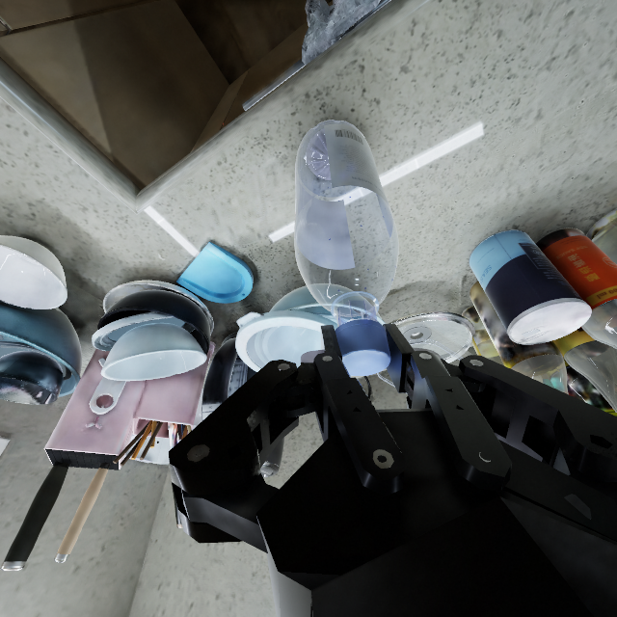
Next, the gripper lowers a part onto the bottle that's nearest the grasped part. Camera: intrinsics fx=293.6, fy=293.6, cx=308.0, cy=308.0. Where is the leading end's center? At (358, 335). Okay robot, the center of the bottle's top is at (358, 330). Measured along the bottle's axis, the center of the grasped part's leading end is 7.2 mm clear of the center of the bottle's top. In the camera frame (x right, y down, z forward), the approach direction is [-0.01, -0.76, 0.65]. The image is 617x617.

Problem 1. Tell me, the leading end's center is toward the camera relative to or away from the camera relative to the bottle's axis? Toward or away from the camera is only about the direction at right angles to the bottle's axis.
toward
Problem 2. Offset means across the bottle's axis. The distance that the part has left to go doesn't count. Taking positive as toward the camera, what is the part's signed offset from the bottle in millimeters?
+5.6 mm
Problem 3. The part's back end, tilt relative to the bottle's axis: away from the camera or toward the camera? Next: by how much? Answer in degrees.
away, 1.0°
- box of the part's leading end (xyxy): [332, 318, 385, 349]
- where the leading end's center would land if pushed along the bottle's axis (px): (357, 325)
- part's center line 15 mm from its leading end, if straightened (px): (362, 358)
